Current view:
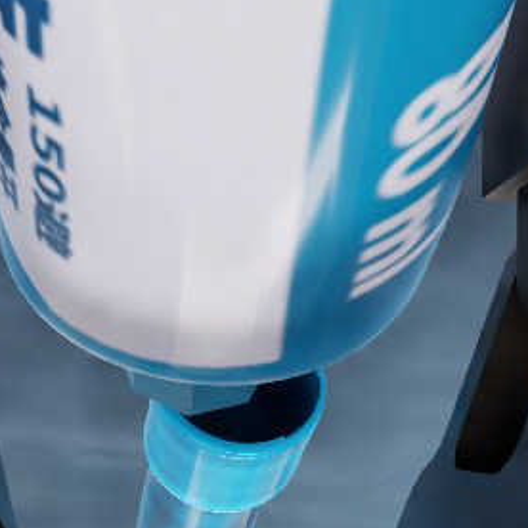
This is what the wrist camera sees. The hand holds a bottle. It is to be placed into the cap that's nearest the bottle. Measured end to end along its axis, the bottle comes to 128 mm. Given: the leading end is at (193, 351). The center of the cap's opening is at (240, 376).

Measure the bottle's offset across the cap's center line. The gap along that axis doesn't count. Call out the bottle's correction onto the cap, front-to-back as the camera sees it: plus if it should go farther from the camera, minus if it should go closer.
+5.8 mm
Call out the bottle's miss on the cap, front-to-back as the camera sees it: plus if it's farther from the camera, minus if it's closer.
-5.8 mm
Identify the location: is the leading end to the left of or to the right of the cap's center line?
Left
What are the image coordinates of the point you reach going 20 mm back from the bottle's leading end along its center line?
(204, 241)
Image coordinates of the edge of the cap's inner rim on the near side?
(224, 439)
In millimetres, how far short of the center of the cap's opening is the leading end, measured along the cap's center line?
10.2 mm
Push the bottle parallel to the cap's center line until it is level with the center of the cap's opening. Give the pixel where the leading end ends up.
(183, 397)
